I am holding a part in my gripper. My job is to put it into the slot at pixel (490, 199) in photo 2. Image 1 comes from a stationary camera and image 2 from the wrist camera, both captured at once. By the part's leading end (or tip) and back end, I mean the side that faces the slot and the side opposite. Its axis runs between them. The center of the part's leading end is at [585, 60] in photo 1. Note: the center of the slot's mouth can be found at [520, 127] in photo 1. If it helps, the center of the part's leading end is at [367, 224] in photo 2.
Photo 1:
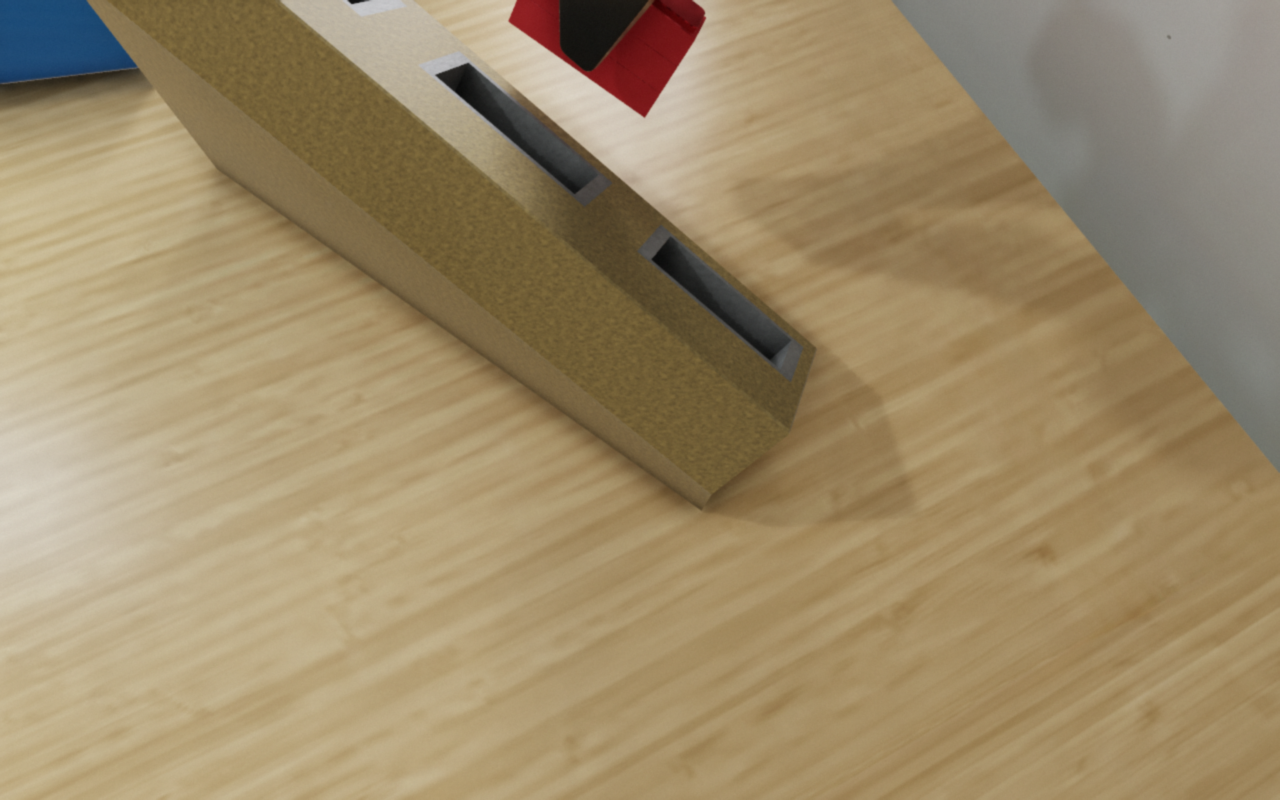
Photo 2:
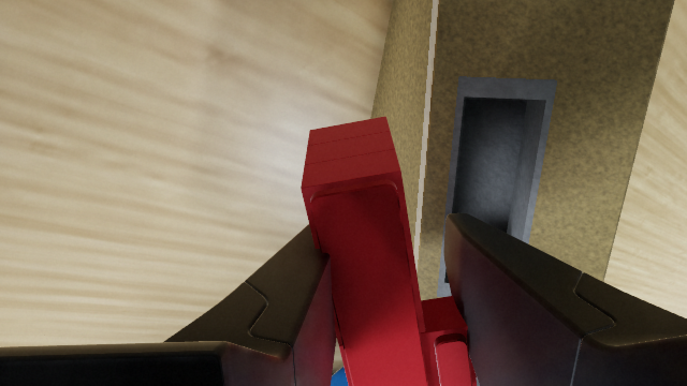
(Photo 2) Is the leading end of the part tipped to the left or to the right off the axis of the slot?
Left
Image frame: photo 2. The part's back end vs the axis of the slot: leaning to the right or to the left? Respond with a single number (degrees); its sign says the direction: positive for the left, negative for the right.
-7
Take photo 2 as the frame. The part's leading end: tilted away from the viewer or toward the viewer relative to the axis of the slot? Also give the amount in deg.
1° toward
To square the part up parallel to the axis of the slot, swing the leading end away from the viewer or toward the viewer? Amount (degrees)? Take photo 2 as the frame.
1° away
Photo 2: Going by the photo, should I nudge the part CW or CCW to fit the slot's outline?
Nudge it 11° CW.
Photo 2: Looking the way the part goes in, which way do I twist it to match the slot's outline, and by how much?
Clockwise, 11°
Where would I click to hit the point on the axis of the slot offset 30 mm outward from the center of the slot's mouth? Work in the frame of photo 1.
[570, 37]
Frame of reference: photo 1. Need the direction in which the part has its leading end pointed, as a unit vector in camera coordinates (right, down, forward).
[-0.49, 0.48, 0.73]
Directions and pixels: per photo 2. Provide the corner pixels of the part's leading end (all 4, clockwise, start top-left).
[309, 129], [386, 115], [416, 305], [351, 315]
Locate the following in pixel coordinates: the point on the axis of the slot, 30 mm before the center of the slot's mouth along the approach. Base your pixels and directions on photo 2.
[510, 265]
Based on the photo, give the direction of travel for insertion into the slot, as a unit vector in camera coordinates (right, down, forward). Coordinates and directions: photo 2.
[0.12, -0.41, 0.90]
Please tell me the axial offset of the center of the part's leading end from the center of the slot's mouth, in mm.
16.1
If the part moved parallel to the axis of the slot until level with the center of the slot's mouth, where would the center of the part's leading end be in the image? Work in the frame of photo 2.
[372, 194]
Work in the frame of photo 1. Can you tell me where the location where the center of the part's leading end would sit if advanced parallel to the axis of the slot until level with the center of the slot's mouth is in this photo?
[561, 102]
